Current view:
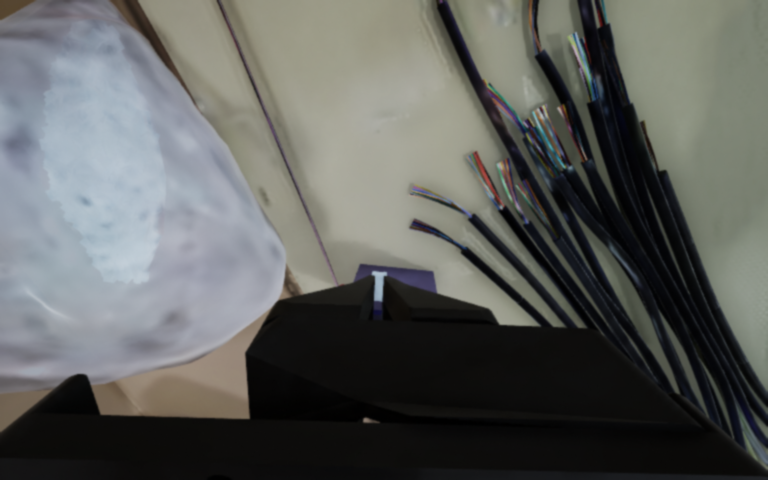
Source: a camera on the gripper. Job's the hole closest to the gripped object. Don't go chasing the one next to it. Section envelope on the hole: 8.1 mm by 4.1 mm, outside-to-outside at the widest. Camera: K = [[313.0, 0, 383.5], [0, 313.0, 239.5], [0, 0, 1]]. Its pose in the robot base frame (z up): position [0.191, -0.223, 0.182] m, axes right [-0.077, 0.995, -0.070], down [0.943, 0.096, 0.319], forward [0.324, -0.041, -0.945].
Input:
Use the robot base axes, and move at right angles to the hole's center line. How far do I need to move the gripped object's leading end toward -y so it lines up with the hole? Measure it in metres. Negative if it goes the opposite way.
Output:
0.0019
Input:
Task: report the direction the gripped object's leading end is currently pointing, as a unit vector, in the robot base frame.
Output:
[1.00, 0.00, 0.01]
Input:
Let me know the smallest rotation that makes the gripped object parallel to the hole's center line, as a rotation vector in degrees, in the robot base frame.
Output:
[0, 0, 0]
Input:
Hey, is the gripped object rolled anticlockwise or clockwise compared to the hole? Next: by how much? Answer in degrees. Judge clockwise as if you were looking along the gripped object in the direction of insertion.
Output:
Hard to tell from this view: somewhere between 9° clockwise and 21° anticlockwise. A closer look or another angle would help.
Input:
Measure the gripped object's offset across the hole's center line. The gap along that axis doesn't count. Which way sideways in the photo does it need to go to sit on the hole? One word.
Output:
left
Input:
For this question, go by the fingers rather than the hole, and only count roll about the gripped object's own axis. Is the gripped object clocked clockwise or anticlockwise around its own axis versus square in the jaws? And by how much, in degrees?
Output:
Hard to tell from this view: somewhere between 26° clockwise and 4° anticlockwise. I'd look again from closer, or from another side.
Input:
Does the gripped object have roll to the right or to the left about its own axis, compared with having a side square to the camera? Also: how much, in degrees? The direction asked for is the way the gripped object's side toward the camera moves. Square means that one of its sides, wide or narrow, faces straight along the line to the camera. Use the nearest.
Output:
Unclear from this view: probably between 15° left and 15° right. A closer look or another angle would help.
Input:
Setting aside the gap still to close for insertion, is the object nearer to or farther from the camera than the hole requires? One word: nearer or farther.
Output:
nearer
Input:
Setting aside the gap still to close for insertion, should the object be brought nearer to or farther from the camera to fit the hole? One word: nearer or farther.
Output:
farther
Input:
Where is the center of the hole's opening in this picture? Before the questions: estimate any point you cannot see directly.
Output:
(373, 311)
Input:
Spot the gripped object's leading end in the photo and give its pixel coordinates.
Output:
(378, 300)
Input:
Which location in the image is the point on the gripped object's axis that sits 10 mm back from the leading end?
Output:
(379, 280)
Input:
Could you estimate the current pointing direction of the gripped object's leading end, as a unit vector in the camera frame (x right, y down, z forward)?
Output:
[-0.08, 0.95, 0.32]
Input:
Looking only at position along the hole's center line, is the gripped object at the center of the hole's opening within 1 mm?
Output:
No
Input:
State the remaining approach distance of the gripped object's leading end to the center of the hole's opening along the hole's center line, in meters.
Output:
0.0071 m
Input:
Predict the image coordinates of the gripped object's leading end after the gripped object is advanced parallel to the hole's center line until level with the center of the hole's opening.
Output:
(376, 314)
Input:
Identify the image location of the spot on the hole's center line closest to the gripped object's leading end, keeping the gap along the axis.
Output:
(374, 298)
